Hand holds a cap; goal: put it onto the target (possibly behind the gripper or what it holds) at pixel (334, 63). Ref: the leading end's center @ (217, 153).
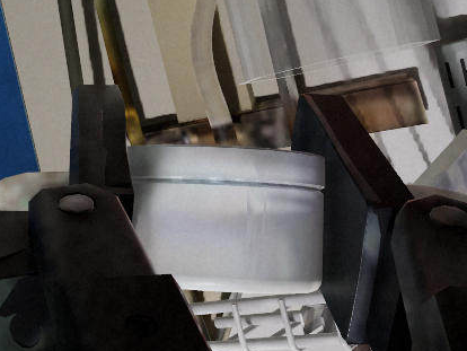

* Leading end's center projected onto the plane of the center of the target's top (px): (204, 96)

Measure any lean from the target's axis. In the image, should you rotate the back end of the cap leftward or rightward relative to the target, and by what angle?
Rightward, 14°
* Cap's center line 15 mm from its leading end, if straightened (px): (240, 253)
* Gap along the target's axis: 8.9 mm
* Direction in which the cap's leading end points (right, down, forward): [0.05, -0.99, 0.16]
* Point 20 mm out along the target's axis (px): (370, 212)

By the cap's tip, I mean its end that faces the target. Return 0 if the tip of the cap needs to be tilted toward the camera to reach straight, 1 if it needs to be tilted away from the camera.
0
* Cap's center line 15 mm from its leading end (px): (215, 255)
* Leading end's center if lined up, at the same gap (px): (350, 128)

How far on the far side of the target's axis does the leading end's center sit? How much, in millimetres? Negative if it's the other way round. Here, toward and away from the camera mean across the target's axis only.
+15.2

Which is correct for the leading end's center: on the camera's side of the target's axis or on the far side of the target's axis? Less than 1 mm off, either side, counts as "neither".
Far side
